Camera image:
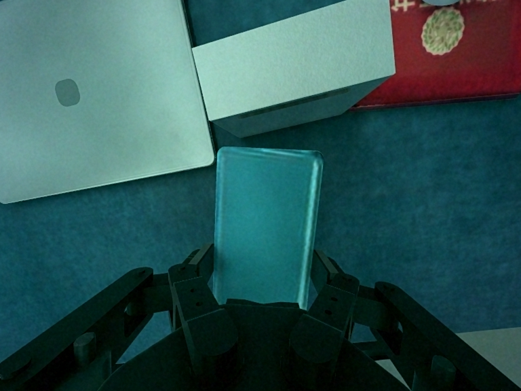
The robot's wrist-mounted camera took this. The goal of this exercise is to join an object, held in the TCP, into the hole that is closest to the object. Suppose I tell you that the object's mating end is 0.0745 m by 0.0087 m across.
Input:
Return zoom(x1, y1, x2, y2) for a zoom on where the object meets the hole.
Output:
zoom(140, 40, 450, 350)
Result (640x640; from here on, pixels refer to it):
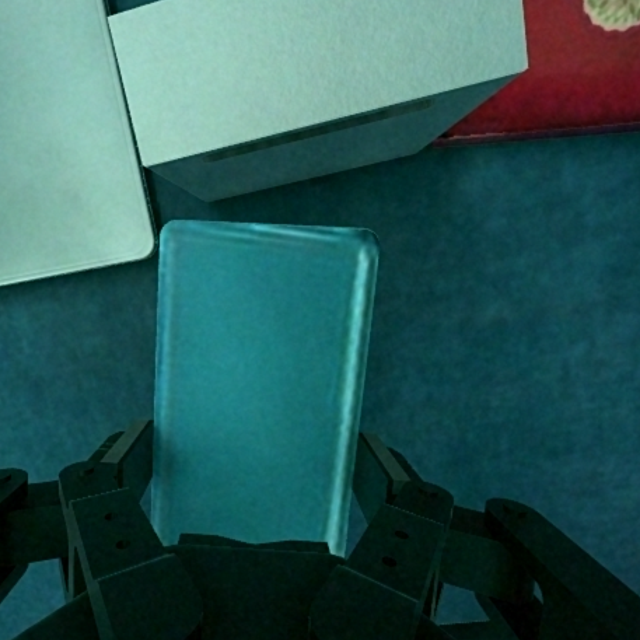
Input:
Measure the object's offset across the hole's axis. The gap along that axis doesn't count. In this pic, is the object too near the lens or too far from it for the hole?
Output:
Too near
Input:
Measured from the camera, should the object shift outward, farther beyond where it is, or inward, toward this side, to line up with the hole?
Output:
Outward
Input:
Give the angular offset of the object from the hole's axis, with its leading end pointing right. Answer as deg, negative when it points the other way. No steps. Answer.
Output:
13
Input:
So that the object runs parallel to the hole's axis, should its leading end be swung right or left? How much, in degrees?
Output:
left, 13°
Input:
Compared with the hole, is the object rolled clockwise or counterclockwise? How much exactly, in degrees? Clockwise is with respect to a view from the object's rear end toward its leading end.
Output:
clockwise, 5°
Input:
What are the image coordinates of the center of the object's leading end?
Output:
(267, 222)
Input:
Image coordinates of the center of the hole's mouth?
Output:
(314, 132)
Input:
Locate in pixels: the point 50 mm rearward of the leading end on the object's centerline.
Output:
(262, 367)
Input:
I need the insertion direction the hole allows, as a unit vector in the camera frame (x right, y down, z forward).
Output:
[-0.20, -0.97, -0.15]
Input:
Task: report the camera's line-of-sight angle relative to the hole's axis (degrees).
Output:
76°
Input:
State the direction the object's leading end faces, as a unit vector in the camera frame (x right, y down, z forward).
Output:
[0.03, -0.99, -0.17]
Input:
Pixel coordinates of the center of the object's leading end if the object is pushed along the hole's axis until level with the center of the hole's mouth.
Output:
(252, 144)
